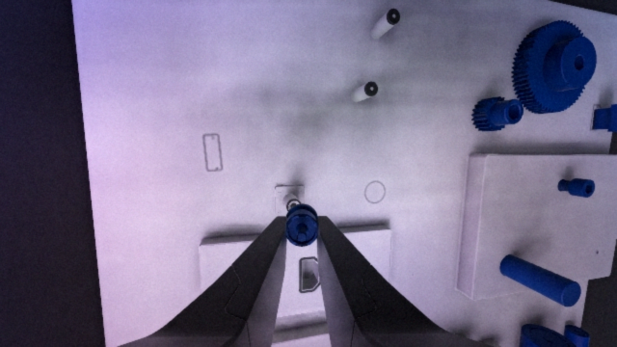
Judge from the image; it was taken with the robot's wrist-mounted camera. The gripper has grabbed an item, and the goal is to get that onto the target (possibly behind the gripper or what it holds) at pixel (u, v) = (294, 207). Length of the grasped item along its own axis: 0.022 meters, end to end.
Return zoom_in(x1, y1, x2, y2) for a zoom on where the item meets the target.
zoom_in(250, 160, 350, 260)
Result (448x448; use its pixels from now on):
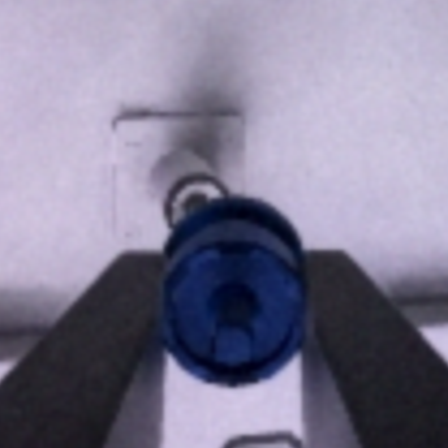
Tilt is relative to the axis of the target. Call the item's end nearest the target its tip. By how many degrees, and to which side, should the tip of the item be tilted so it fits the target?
12° to the left
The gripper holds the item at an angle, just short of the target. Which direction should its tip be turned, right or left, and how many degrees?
Left, 12 degrees
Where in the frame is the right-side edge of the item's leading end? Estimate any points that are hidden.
(305, 263)
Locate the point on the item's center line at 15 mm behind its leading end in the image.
(233, 316)
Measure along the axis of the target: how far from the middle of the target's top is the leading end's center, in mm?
20 mm
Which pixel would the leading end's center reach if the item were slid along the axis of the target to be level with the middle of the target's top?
(198, 214)
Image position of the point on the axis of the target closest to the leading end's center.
(235, 259)
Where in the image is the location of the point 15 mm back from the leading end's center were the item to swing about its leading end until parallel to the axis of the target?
(269, 316)
